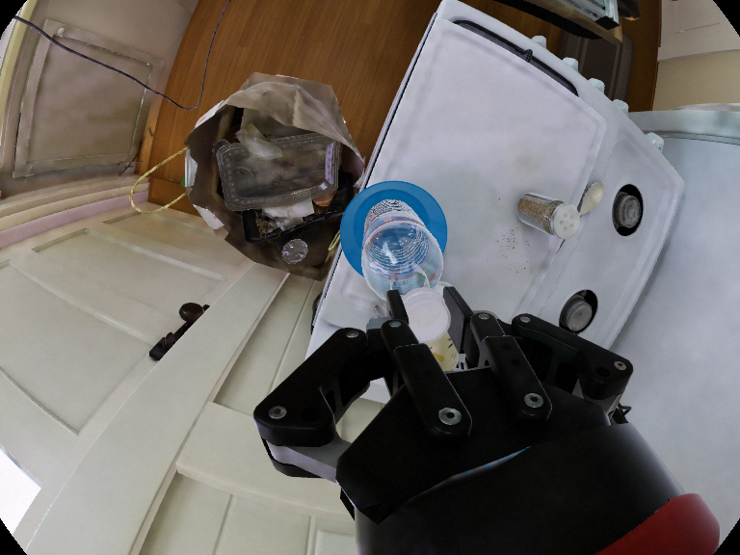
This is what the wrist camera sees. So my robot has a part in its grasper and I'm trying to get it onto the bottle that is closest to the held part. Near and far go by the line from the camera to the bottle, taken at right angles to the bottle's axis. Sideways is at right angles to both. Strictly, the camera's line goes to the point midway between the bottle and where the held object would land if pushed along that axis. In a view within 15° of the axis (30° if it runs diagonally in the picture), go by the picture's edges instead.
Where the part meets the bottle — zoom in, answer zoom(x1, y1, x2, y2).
zoom(350, 240, 460, 350)
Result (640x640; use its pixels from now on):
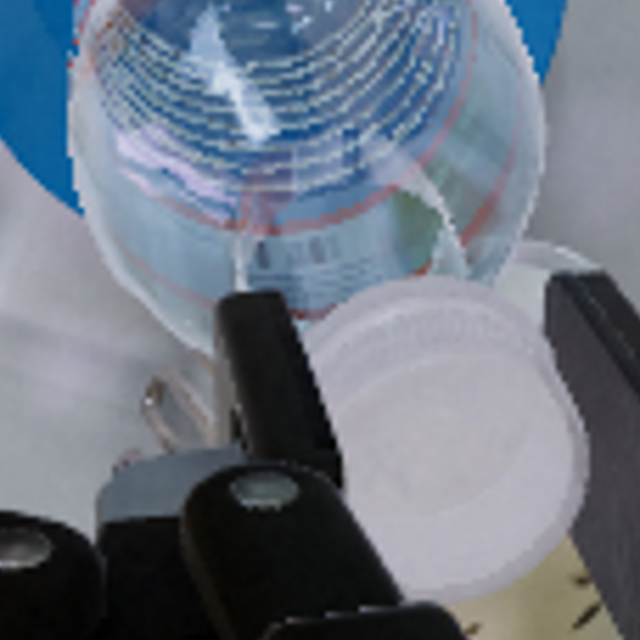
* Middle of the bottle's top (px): (355, 288)
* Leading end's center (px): (417, 411)
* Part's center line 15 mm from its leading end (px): (449, 487)
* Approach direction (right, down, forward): [-0.01, -0.37, 0.93]
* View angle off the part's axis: 29°
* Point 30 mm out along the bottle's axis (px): (398, 421)
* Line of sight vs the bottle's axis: 25°
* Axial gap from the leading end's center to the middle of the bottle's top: 20.5 mm
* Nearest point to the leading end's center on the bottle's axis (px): (383, 375)
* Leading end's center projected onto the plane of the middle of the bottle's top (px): (386, 322)
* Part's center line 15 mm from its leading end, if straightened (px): (444, 489)
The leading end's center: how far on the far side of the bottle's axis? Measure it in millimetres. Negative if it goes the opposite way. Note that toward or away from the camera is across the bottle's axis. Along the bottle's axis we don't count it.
5.0
